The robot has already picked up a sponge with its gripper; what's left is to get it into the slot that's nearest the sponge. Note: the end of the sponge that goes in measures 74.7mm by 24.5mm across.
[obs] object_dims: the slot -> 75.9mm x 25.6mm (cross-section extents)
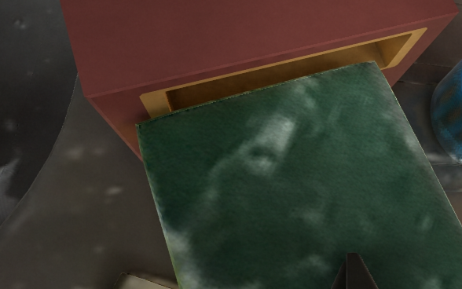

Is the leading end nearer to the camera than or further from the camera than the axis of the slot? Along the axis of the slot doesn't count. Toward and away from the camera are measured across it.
further

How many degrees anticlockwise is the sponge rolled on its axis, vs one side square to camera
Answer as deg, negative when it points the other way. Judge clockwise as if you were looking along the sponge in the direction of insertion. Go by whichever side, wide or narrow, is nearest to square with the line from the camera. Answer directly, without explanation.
-12

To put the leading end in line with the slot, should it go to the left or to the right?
right

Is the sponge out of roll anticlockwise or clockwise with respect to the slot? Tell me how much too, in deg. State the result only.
clockwise, 1°

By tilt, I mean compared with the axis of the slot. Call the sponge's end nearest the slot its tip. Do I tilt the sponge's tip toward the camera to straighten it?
Yes.

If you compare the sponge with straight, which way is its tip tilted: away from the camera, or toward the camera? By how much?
Away from the camera, 4 degrees

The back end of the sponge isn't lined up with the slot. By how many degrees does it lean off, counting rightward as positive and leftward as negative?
+2°

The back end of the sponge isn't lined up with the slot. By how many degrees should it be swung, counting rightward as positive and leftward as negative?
-2°

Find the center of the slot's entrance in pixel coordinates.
(298, 77)

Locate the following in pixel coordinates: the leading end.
(266, 101)

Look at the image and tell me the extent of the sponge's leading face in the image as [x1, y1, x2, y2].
[133, 55, 374, 149]

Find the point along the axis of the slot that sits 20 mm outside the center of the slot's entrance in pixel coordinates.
(320, 134)

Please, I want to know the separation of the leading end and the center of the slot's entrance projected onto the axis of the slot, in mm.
1.8 mm

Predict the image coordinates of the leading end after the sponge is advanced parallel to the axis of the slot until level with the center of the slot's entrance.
(264, 96)
